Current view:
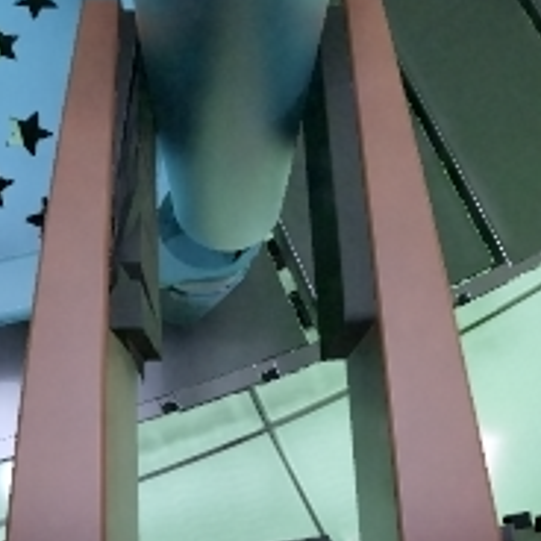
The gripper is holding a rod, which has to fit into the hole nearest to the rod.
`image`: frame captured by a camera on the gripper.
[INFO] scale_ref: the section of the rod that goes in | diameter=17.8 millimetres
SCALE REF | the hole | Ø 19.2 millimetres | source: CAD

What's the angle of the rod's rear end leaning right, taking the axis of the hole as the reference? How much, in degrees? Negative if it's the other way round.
-7
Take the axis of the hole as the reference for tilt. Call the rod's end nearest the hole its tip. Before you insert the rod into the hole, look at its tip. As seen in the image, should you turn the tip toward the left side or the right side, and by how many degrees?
The left side, 7 degrees
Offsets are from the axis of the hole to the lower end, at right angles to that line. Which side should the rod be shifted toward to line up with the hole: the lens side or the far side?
the far side
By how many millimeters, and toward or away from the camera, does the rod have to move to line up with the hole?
5.4 mm away from the camera.
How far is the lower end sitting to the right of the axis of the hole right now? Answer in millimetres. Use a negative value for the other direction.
+2.2
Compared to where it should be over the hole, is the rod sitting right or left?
right
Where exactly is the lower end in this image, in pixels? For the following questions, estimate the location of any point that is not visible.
(227, 203)
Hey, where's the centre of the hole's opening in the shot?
(206, 221)
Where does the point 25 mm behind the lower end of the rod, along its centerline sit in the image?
(227, 143)
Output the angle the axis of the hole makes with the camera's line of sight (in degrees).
19
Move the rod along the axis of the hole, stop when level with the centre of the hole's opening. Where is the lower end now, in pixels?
(208, 249)
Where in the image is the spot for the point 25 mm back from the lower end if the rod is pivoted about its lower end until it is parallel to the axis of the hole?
(250, 145)
